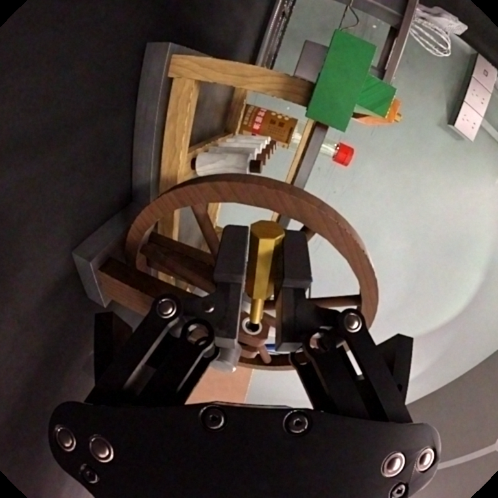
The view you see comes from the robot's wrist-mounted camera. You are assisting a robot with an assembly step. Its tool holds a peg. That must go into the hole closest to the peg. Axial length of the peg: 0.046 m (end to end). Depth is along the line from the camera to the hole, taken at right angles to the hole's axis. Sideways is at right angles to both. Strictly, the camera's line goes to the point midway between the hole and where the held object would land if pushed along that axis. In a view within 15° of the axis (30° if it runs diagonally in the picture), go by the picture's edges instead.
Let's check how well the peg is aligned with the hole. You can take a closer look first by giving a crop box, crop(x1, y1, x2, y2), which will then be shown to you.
crop(210, 260, 310, 360)
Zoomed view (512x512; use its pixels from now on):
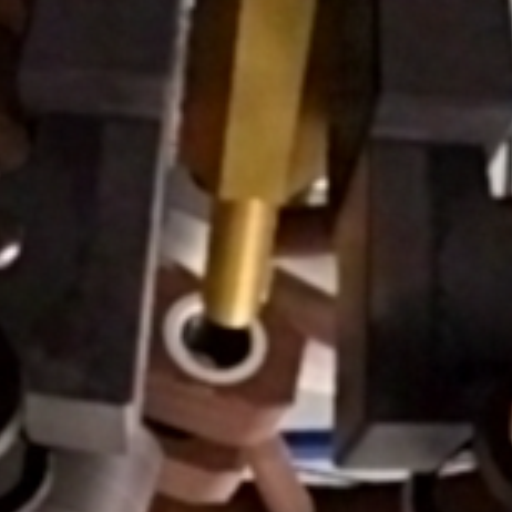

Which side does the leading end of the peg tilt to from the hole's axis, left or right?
Right

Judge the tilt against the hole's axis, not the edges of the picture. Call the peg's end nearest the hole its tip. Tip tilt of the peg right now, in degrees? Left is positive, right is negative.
-9°

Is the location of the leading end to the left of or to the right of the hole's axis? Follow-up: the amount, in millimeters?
0.0 mm

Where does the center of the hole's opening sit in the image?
(215, 337)

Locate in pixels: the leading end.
(229, 306)

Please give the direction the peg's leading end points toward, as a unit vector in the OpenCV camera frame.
[-0.06, 0.78, 0.62]

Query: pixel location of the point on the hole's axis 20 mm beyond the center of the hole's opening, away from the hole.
(279, 200)

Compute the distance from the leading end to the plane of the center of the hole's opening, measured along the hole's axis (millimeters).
5.1

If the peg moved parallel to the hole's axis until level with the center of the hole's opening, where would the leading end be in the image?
(214, 337)
